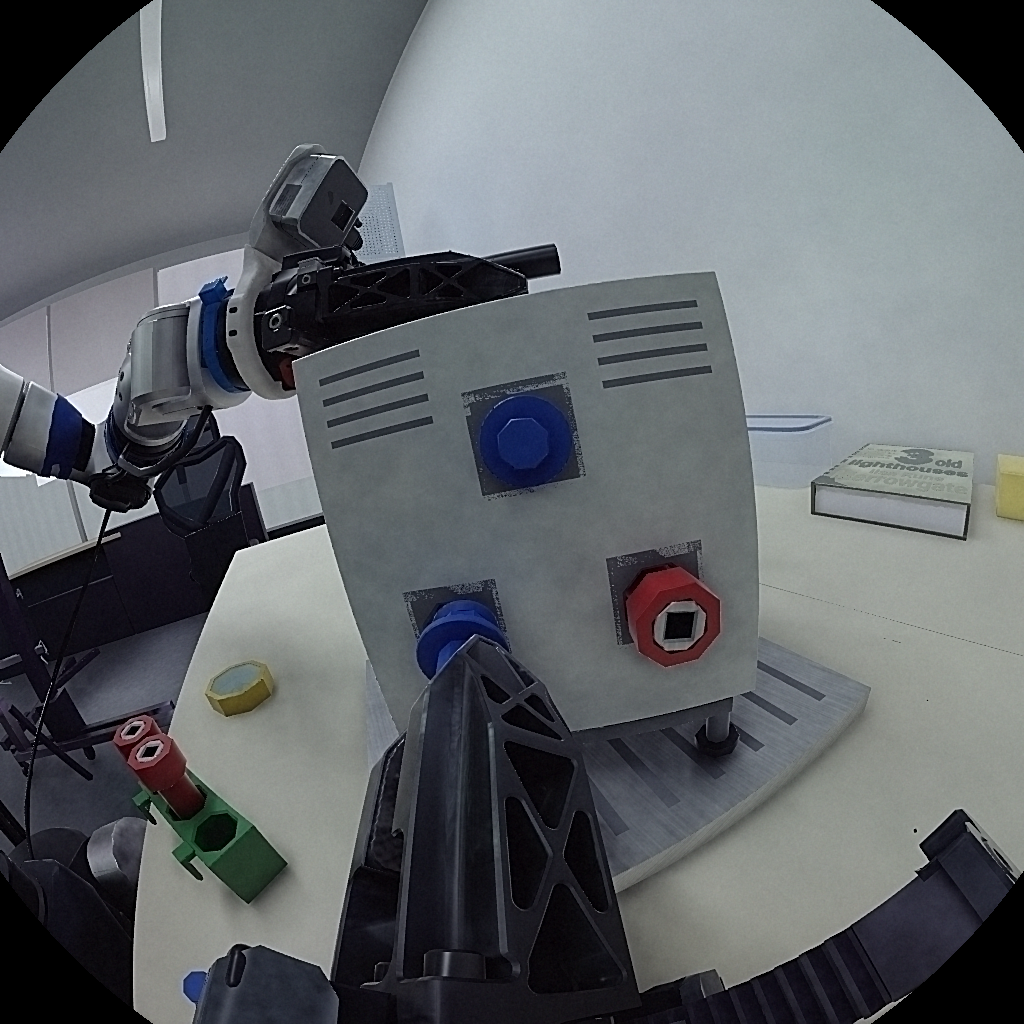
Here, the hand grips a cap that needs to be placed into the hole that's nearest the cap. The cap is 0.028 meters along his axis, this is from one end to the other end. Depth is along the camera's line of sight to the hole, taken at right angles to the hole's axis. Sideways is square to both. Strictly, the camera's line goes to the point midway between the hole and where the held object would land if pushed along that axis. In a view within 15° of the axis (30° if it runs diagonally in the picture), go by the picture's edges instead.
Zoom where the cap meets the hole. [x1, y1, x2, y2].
[400, 550, 560, 710]
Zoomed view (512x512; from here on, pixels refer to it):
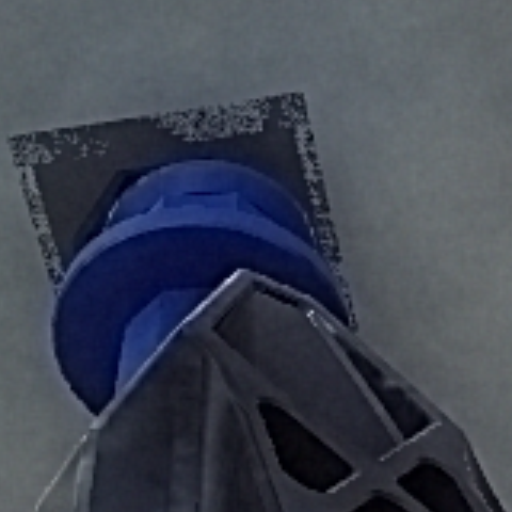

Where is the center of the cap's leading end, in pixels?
(210, 239)

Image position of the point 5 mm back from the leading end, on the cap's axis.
(207, 271)

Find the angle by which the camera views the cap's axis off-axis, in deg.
33

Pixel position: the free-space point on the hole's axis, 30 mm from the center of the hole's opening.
(120, 457)

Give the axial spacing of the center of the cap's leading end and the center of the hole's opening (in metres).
0.0036

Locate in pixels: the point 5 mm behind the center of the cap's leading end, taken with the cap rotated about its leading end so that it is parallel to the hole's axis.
(200, 265)

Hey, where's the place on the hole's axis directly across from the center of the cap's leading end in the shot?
(186, 284)

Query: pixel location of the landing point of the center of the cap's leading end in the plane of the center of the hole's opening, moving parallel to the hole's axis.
(216, 221)

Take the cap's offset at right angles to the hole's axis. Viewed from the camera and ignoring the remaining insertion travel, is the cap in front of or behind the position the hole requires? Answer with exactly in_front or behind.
in_front

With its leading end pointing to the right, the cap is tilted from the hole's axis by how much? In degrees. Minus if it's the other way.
-8

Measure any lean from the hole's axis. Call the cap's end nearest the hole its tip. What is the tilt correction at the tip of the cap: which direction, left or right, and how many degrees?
Right, 8°

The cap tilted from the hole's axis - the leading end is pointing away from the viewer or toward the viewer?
Toward

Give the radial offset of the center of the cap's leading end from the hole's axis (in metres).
0.0051
